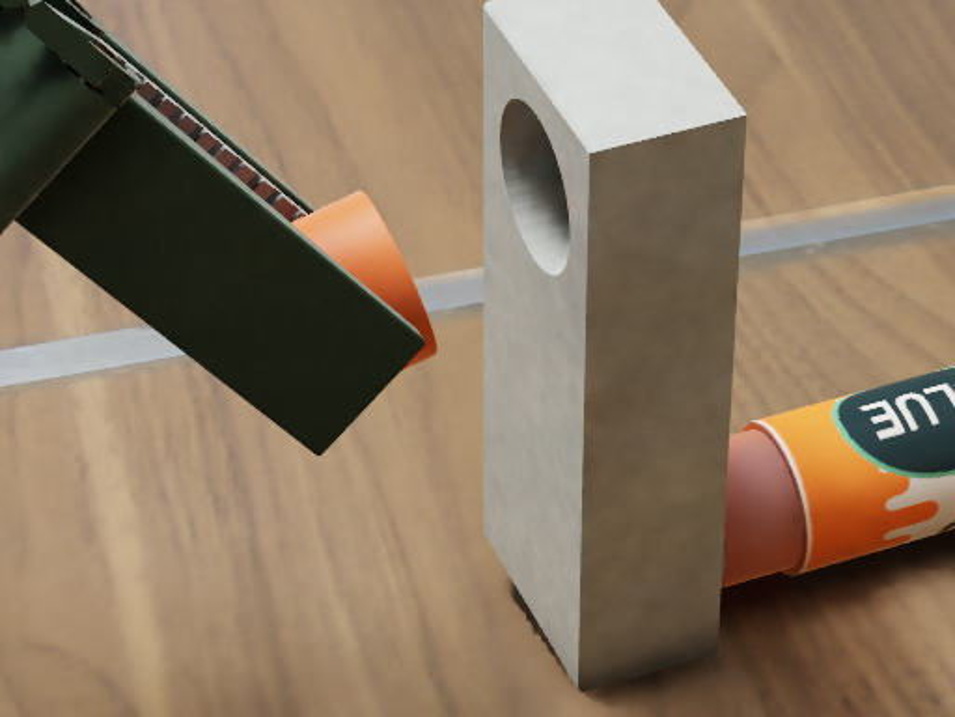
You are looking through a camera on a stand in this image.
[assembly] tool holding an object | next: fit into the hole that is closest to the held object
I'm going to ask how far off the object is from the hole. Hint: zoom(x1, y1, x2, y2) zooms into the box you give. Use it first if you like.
zoom(240, 0, 650, 410)
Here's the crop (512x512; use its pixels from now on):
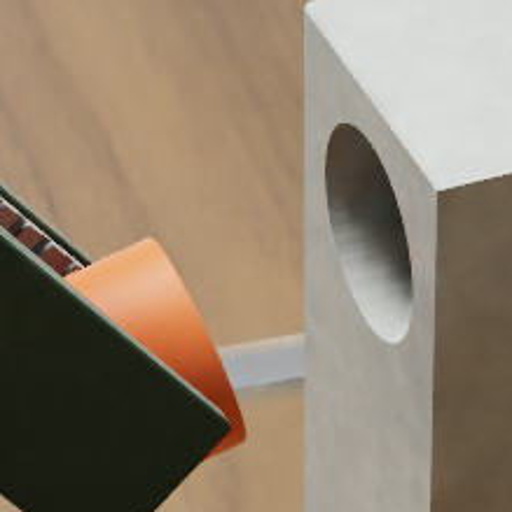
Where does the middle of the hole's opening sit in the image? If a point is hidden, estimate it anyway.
(368, 233)
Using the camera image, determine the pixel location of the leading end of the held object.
(198, 339)
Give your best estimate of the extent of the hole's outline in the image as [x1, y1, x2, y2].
[325, 122, 412, 342]
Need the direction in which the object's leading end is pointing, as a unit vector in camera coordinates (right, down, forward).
[0.90, -0.42, 0.12]
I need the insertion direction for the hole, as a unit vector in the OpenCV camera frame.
[0.93, -0.24, 0.29]
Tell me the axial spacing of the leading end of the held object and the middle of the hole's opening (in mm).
26.1 mm
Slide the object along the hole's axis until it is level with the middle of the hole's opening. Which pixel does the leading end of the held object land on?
(397, 289)
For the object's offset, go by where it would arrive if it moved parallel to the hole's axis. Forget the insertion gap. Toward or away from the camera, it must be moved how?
Away from the camera
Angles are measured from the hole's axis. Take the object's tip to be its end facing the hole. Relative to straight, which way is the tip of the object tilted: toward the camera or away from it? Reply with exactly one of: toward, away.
toward
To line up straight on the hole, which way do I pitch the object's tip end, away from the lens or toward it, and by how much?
Away from the lens, 9°
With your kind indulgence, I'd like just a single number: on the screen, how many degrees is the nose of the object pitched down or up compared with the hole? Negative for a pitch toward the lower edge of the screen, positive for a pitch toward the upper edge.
+11°
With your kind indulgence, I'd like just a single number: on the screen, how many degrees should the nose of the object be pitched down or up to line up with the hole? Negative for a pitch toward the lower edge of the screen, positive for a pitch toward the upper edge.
-11°
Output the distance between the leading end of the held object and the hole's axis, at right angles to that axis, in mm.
9.5 mm
